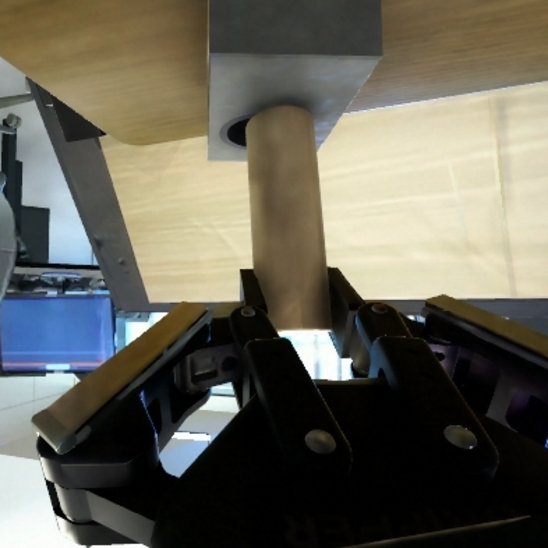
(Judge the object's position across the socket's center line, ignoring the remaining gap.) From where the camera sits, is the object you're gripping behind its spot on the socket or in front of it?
In front
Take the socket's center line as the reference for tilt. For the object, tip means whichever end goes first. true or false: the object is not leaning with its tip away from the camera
false
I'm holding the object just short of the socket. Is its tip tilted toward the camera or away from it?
Away from the camera.
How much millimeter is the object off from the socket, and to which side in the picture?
8.9 mm to the right
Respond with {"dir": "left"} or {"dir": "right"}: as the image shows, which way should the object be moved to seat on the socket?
{"dir": "left"}
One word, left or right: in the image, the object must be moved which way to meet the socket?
left
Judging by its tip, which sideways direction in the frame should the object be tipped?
Right
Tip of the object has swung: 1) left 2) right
1
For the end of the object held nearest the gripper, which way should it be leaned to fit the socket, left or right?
left
